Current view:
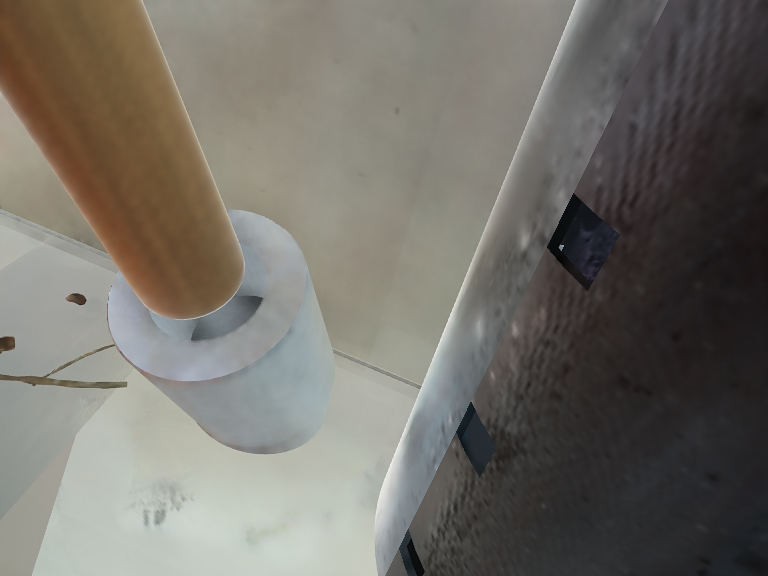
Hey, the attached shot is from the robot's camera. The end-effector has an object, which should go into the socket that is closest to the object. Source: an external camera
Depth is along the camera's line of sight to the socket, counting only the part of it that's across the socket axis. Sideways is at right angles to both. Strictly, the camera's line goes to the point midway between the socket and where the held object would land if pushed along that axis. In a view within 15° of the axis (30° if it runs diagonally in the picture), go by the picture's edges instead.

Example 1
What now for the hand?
Swing the object's rear end 5 degrees to the left and 4 degrees nearer to the camera, pivoting on its leading end. Move the object 2 mm to the right. Then guide it straight in.

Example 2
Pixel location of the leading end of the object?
(194, 282)

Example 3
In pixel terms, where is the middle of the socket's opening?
(207, 287)

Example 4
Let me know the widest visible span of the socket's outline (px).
124 px

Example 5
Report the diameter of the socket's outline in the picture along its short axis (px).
95 px

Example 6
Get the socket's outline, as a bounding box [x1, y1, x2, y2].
[147, 239, 266, 340]

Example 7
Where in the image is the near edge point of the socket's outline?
(235, 330)

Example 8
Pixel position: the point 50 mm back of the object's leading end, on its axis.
(93, 62)

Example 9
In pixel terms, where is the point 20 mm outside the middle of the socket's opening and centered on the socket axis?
(174, 234)

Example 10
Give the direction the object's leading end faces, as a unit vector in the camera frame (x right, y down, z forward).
[0.01, 0.60, 0.80]

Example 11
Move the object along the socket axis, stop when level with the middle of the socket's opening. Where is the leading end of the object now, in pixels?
(203, 294)

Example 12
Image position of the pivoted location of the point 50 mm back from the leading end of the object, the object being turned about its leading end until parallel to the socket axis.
(67, 89)
